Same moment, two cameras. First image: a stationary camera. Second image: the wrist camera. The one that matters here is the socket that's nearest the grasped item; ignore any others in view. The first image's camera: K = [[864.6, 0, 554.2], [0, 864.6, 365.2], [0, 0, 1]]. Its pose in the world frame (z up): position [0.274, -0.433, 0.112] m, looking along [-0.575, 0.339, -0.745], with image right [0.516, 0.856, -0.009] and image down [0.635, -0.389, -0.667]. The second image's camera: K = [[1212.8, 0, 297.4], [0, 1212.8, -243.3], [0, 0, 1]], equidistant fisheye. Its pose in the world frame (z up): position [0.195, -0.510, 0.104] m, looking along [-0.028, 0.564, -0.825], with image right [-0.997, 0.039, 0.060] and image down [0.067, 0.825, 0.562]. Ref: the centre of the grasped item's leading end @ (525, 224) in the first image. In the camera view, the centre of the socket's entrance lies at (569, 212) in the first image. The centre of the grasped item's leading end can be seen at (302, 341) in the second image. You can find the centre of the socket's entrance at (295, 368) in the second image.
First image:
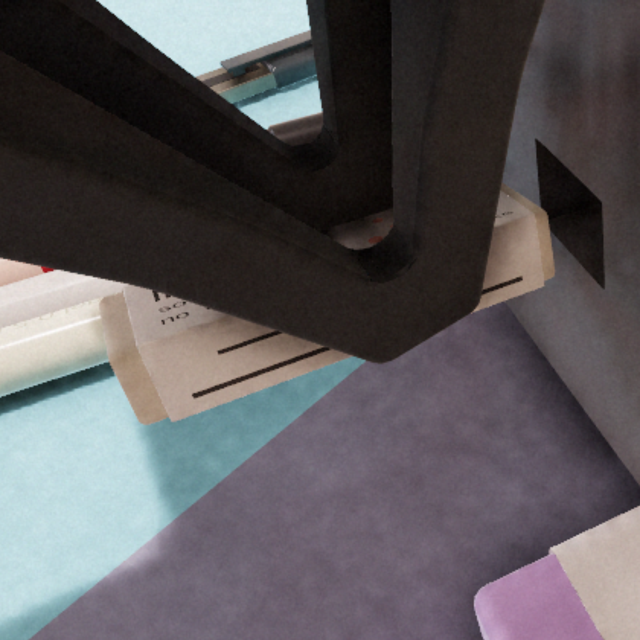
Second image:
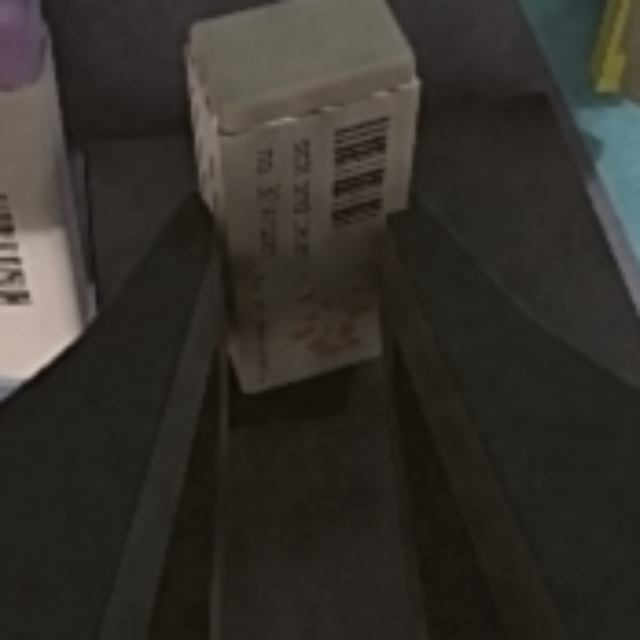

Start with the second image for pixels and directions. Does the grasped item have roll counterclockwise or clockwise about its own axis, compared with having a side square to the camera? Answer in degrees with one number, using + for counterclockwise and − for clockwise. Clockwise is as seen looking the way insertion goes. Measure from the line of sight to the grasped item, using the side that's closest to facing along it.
18.8
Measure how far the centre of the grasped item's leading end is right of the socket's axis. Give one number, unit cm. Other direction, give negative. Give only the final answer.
0.0
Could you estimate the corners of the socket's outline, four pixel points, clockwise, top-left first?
(201, 328), (368, 307), (394, 406), (217, 430)
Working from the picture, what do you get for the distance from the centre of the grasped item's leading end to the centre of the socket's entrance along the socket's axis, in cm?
0.6 cm
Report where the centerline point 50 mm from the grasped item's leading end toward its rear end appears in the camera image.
(301, 47)
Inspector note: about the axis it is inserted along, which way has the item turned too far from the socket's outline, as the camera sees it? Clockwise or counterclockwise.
counterclockwise
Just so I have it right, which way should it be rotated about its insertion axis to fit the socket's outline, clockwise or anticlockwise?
Clockwise
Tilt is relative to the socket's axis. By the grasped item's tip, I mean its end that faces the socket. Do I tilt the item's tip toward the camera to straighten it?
Yes.
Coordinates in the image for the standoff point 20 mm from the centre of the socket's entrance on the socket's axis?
(306, 278)
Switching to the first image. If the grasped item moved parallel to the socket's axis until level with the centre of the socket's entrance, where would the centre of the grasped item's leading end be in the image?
(567, 211)
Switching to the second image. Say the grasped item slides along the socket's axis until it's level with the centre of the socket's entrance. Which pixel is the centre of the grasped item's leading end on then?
(299, 366)
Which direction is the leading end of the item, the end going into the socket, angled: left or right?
right
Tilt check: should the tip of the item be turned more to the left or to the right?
left
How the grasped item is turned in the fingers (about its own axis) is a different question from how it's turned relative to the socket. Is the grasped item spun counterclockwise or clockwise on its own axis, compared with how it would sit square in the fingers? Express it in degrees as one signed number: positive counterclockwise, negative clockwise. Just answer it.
16.8
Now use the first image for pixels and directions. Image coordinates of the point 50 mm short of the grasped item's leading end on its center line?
(127, 358)
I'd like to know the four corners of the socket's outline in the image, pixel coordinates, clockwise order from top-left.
(534, 136), (602, 201), (604, 291), (541, 221)
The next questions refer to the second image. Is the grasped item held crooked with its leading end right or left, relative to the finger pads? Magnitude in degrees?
left, 0.5°
